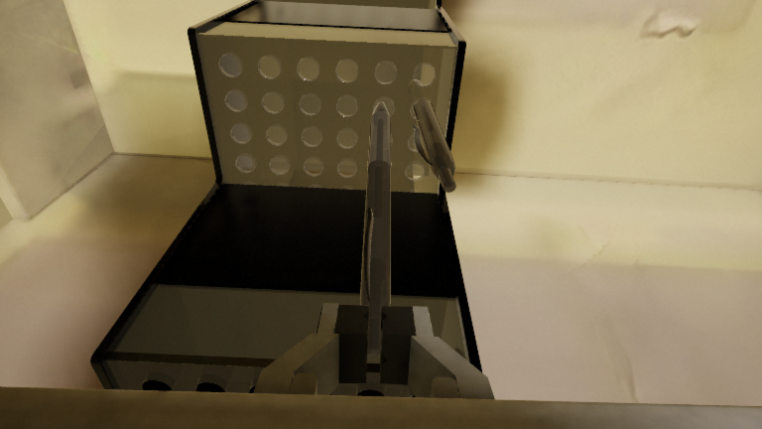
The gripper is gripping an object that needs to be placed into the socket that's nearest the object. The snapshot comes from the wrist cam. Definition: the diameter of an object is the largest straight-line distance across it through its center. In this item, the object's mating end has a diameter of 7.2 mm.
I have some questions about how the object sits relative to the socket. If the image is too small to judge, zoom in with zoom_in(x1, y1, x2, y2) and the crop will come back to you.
zoom_in(340, 60, 440, 160)
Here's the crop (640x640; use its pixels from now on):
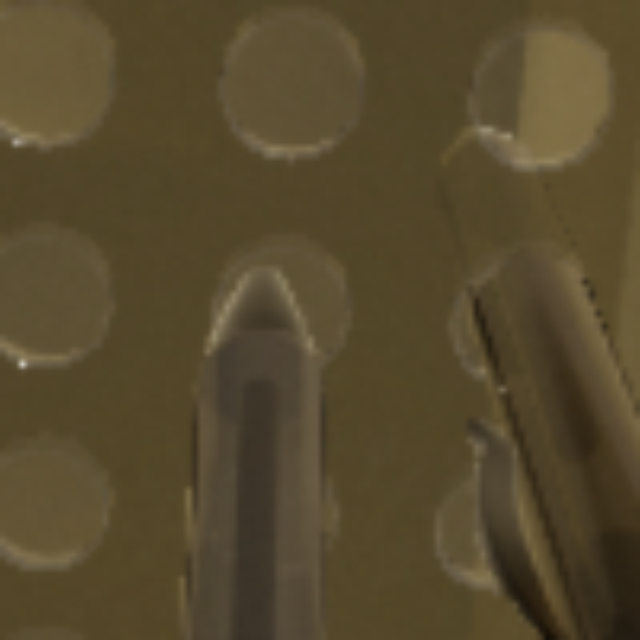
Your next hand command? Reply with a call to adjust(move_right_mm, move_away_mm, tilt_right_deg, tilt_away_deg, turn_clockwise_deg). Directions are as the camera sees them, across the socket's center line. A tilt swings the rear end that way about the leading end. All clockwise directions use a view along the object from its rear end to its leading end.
adjust(1.7, 3.9, -1, -12, 0)
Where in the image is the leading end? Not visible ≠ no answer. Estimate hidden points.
[263, 279]
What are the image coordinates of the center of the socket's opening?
[281, 314]
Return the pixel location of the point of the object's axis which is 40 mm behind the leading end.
[254, 569]
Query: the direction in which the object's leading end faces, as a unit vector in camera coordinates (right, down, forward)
[0.02, -0.72, 0.69]
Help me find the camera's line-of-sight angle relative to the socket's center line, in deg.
20.5°
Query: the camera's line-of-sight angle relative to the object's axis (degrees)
31.5°
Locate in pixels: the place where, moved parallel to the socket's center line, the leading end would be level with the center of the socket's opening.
[264, 268]
